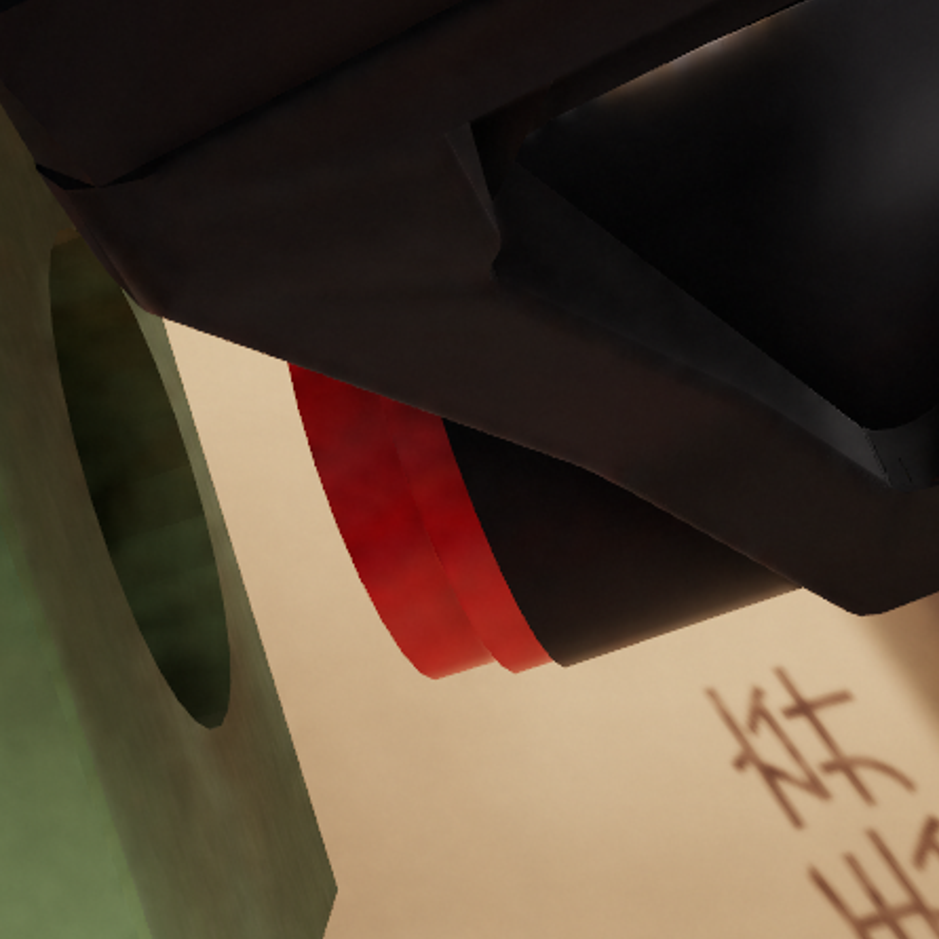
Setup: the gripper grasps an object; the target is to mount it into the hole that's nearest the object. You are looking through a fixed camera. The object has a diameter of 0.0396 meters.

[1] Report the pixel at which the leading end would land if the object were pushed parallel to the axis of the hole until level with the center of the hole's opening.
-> (174, 532)
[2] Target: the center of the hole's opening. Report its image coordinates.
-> (147, 482)
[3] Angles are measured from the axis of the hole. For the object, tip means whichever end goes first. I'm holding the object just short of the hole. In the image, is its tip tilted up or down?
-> Down
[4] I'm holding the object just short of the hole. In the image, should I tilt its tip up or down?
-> Up
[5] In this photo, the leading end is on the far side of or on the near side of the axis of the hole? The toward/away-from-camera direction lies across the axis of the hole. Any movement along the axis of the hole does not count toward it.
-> far side
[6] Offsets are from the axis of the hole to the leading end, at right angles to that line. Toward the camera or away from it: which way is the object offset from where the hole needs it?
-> Away
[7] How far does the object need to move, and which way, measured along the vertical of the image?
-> 4.5 mm toward the top
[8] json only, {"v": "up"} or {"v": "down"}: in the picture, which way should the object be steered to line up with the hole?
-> {"v": "up"}
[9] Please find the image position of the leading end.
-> (369, 472)
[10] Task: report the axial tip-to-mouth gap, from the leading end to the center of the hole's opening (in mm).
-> 16.6
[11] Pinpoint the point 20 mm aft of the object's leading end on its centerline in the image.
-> (613, 377)
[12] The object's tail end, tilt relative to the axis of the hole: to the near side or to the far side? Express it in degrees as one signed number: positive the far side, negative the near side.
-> -6
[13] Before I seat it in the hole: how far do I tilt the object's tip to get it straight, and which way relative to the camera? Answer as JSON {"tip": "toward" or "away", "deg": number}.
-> {"tip": "toward", "deg": 6}
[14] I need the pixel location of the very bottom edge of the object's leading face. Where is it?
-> (441, 677)
